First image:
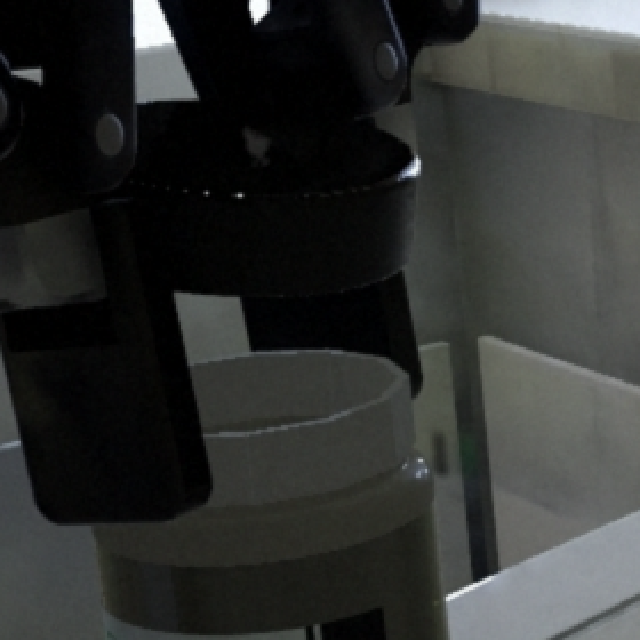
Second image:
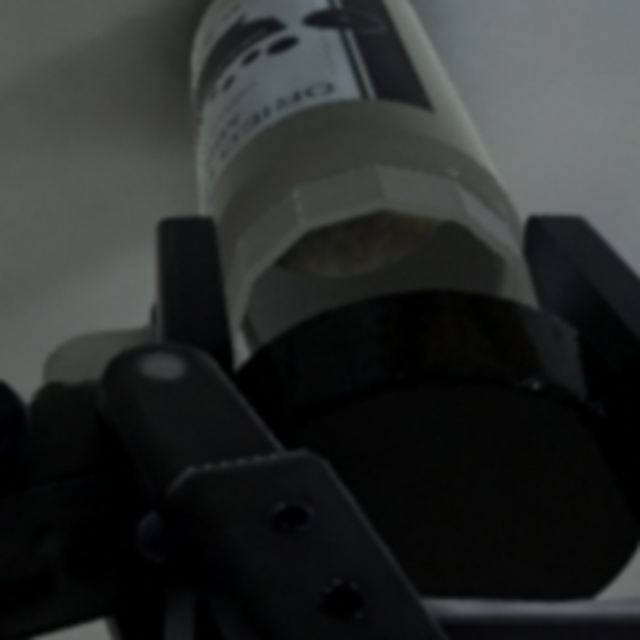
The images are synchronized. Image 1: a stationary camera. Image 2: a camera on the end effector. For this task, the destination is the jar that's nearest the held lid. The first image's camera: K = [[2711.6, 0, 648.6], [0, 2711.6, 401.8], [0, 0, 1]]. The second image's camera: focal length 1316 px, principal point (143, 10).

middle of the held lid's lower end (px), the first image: (228, 239)
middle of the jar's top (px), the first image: (250, 391)
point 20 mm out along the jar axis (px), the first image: (231, 232)
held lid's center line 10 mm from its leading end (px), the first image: (232, 159)
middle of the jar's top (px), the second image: (383, 338)
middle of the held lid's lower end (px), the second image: (410, 439)
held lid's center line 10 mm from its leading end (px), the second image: (428, 517)
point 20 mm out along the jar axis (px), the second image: (413, 447)
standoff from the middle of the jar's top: 19 mm
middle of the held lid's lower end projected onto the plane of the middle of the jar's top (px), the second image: (382, 335)
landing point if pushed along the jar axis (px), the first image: (247, 391)

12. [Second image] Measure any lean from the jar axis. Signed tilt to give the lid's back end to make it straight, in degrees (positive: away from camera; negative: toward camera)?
-10°

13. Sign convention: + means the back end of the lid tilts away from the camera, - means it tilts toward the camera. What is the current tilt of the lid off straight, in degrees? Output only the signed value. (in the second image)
+10

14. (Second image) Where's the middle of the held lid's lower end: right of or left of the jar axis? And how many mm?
0 mm
